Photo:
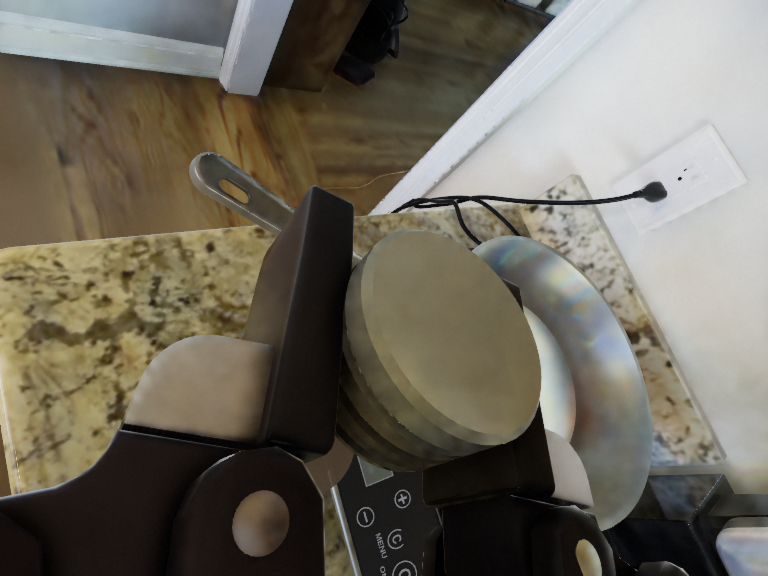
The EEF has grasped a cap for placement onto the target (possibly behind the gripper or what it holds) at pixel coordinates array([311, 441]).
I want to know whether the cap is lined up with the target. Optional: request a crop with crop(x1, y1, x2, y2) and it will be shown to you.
crop(90, 126, 540, 576)
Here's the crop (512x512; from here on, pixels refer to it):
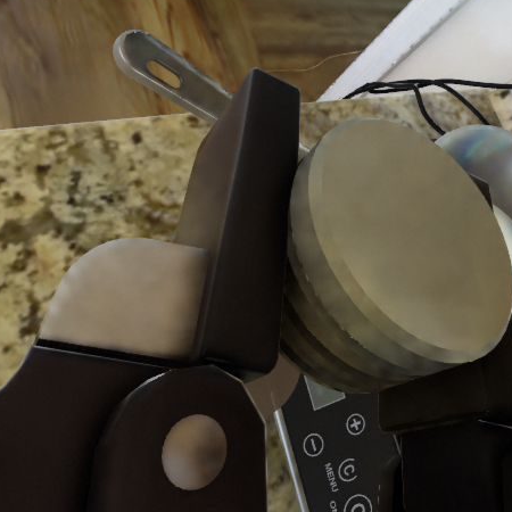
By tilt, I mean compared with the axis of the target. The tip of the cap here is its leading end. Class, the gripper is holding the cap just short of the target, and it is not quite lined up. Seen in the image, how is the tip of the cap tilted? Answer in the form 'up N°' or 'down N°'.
down 7°
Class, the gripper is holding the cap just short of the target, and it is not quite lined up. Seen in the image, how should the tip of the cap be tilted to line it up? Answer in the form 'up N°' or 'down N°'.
up 7°
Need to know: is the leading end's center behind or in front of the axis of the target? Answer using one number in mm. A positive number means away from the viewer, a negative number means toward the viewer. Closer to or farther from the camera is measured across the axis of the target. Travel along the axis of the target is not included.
-4
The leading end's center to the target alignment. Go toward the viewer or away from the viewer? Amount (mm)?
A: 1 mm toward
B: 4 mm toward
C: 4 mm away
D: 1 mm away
C
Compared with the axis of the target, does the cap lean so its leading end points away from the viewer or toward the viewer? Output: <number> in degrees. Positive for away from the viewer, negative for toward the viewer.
-7
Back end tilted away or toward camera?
away
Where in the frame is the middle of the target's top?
[251, 358]
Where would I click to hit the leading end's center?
[343, 275]
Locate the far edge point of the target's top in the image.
[299, 342]
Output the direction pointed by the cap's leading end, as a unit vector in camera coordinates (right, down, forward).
[-0.56, 0.49, 0.67]
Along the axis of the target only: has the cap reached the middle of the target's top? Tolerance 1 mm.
No
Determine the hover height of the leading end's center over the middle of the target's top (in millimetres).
50
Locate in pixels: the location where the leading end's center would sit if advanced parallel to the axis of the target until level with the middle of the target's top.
[225, 324]
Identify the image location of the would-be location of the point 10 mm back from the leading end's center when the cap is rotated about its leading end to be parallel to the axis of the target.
[385, 257]
